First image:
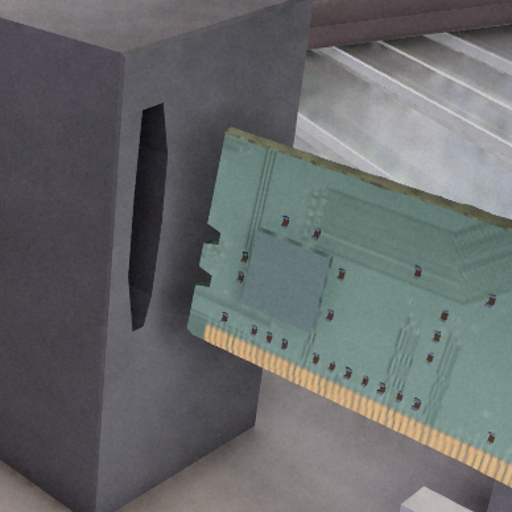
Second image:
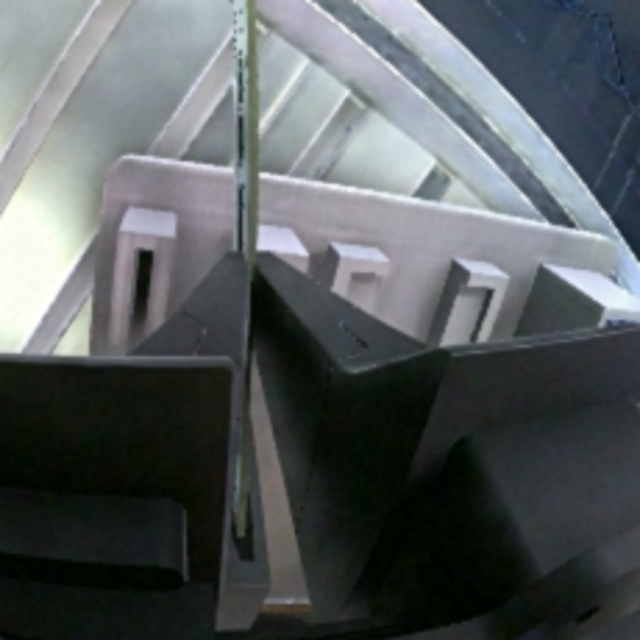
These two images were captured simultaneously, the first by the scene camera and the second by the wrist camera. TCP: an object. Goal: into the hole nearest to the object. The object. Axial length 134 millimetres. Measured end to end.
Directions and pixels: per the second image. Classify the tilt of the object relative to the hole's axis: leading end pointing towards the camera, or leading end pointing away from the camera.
towards

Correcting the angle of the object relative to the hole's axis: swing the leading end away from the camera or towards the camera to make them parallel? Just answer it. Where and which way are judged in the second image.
away

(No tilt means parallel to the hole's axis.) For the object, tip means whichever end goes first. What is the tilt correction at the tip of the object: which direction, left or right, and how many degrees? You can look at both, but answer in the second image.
Left, 10°

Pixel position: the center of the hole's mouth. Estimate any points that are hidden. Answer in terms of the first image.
(147, 222)

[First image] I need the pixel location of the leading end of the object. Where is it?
(206, 234)

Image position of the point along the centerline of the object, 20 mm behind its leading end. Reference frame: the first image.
(355, 295)

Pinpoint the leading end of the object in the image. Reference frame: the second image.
(237, 498)

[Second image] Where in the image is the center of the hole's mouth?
(241, 515)

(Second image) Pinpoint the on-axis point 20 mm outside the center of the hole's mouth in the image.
(257, 469)

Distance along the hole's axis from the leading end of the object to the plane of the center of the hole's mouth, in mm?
7.4 mm

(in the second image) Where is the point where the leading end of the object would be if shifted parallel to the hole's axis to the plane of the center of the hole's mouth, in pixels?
(231, 514)

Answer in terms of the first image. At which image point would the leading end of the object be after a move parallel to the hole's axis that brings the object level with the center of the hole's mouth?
(161, 215)

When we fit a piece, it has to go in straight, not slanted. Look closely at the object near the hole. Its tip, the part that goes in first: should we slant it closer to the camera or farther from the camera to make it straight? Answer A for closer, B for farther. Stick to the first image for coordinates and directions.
B

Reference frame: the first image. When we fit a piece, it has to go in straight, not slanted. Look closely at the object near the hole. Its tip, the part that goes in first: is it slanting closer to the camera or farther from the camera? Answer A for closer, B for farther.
A
